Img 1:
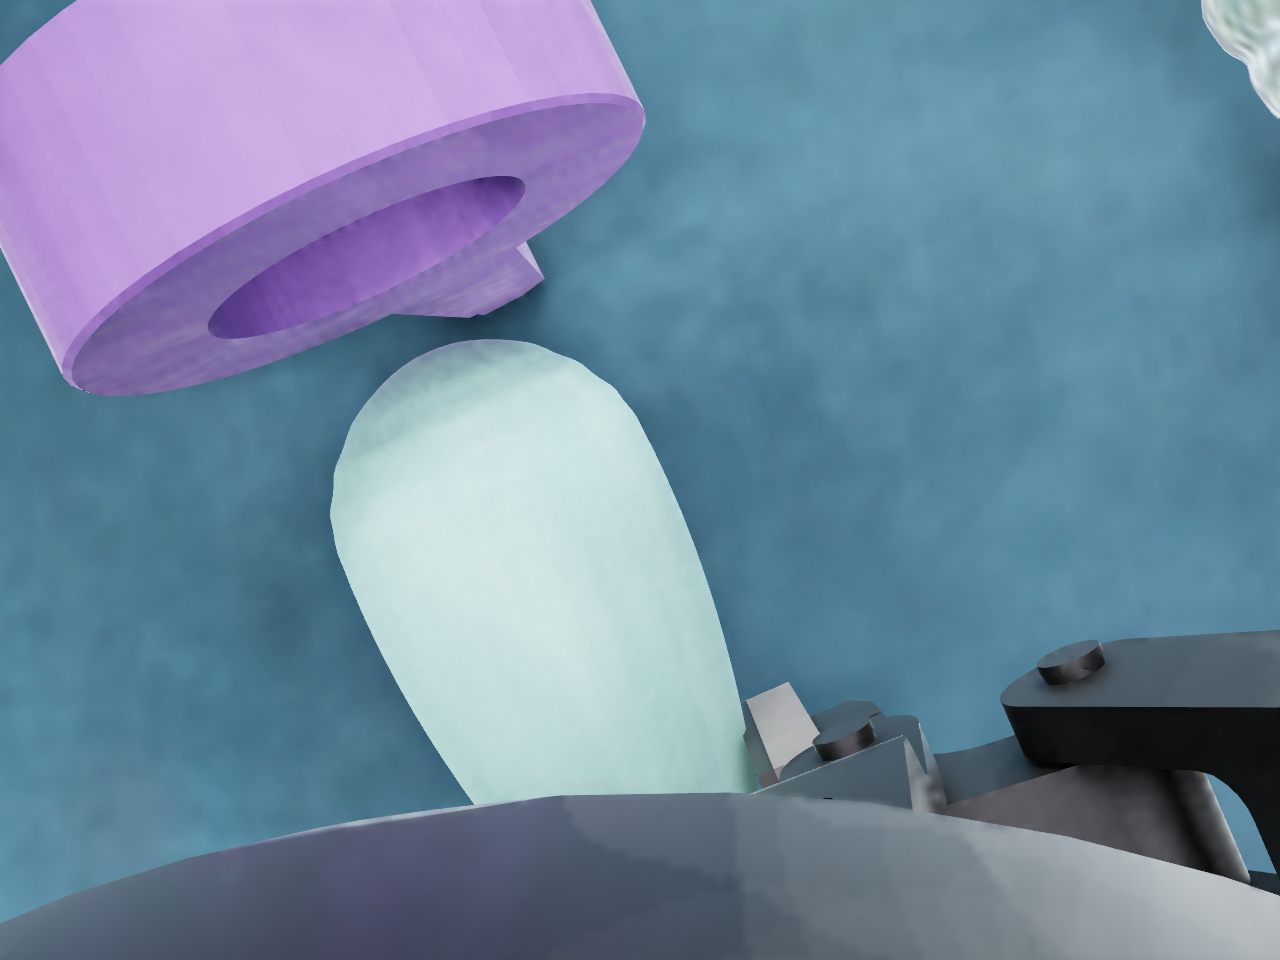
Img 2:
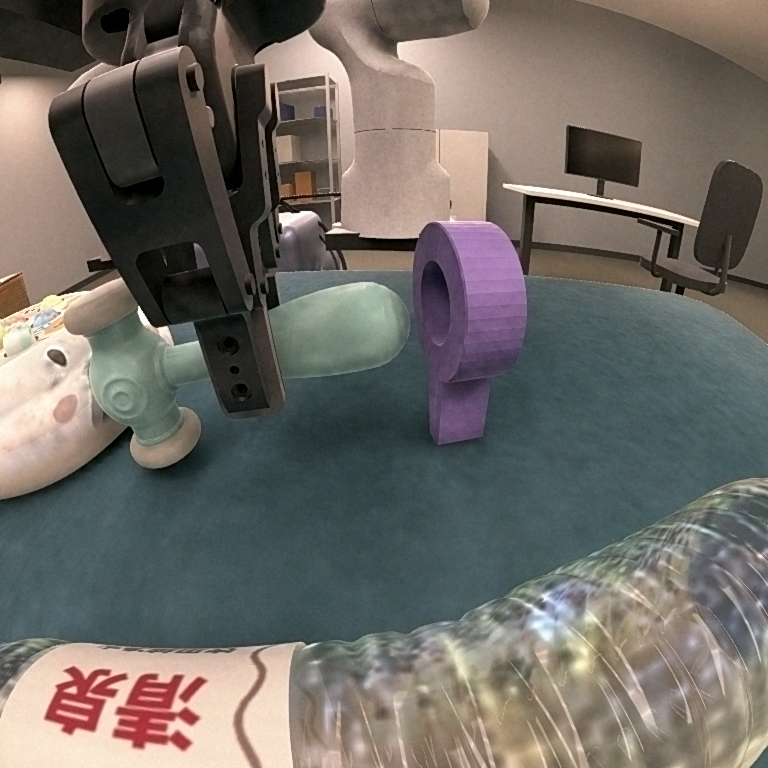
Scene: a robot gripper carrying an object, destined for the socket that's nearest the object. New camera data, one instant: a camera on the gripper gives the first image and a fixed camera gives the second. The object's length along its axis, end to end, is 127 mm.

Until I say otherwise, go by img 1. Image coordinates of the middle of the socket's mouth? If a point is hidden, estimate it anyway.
x=370, y=260
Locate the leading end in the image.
x=427, y=352
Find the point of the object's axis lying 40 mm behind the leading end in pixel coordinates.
x=599, y=720
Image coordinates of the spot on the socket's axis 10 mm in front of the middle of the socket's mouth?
x=416, y=355
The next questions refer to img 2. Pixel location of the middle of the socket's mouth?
x=434, y=302
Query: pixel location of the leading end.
x=409, y=316
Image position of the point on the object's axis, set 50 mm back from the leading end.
x=271, y=343
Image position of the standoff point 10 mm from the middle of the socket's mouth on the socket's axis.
x=407, y=304
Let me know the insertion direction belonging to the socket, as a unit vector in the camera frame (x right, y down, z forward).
[0.98, -0.13, 0.16]
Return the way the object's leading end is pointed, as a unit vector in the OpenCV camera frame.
[0.98, -0.20, 0.08]
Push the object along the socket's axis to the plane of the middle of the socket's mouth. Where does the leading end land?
x=434, y=314
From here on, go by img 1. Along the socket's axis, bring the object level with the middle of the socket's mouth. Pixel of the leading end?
x=384, y=264
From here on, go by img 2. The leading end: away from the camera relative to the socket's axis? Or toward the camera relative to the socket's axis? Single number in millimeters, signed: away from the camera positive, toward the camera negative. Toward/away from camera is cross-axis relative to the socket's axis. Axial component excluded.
1
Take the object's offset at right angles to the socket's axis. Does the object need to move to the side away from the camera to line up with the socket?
No
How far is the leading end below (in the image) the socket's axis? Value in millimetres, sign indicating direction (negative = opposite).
4
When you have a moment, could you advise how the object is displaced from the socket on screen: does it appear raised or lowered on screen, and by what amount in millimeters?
Lowered, 4 mm
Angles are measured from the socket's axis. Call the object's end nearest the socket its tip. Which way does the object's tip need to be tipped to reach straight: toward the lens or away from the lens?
Away from the lens, by 4°.
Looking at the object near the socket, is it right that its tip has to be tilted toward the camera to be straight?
No
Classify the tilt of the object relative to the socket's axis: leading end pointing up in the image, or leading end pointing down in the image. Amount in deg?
up, 5°
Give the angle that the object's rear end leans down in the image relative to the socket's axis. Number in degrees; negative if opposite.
5
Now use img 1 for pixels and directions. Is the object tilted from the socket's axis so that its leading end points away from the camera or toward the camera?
toward
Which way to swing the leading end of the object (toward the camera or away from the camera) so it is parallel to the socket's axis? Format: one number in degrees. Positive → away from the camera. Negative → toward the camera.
6
